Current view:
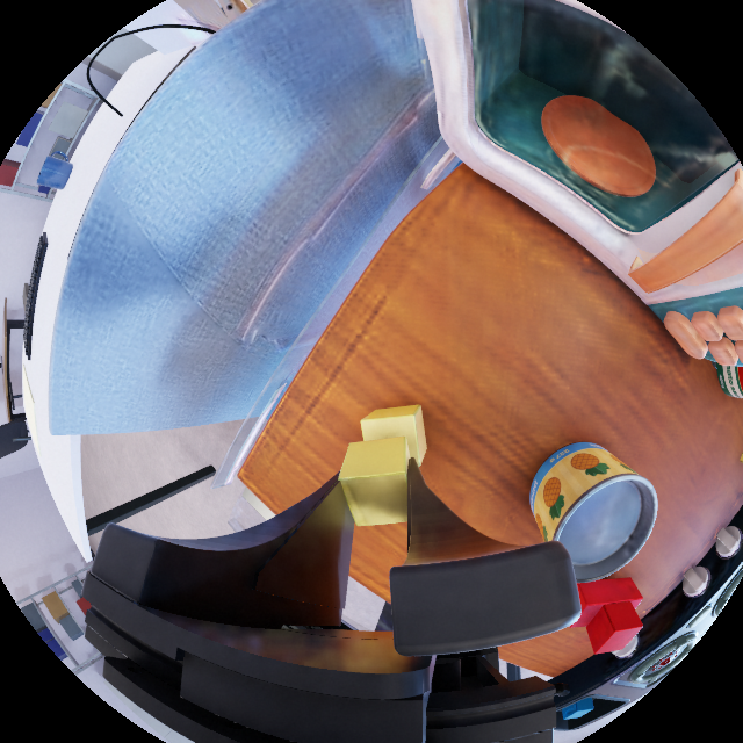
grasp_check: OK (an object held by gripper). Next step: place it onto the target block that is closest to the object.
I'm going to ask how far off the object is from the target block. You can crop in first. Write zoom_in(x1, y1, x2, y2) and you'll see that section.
zoom_in(310, 400, 470, 560)
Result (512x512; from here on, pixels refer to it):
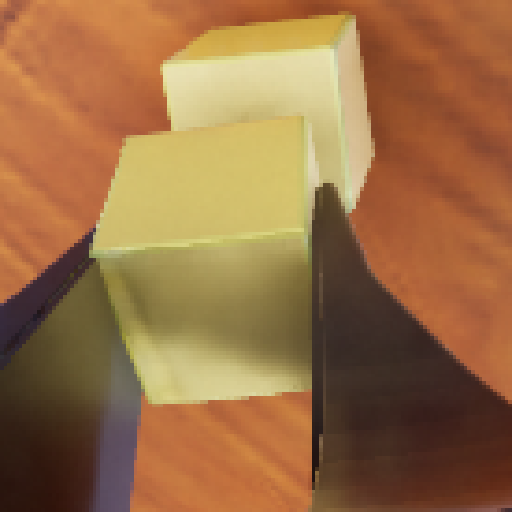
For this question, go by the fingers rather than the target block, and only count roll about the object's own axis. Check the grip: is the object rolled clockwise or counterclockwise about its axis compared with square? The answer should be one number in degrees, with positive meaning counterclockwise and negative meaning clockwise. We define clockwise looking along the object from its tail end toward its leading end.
1.8
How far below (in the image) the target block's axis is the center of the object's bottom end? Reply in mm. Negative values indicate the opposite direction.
8.7
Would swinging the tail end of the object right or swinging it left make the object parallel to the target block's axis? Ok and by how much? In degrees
left, 9.8 deg
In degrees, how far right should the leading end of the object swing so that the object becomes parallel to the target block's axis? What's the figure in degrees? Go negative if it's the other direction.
9.8
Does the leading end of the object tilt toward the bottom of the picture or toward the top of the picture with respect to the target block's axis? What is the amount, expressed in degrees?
up, 14.1 deg
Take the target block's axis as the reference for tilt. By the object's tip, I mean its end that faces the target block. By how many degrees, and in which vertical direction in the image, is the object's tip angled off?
14.1° up
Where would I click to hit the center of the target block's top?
[256, 139]
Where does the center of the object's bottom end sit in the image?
[234, 202]
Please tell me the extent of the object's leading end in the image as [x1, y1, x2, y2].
[124, 108, 336, 282]
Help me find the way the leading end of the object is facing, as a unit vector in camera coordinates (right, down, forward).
[0.10, -0.32, 0.94]
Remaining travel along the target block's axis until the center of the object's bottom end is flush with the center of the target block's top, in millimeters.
6.8 mm
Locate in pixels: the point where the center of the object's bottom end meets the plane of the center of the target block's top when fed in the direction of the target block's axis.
[243, 187]
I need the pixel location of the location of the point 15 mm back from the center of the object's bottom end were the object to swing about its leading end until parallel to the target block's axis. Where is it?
[209, 239]
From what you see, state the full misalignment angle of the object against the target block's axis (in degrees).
17.3 deg
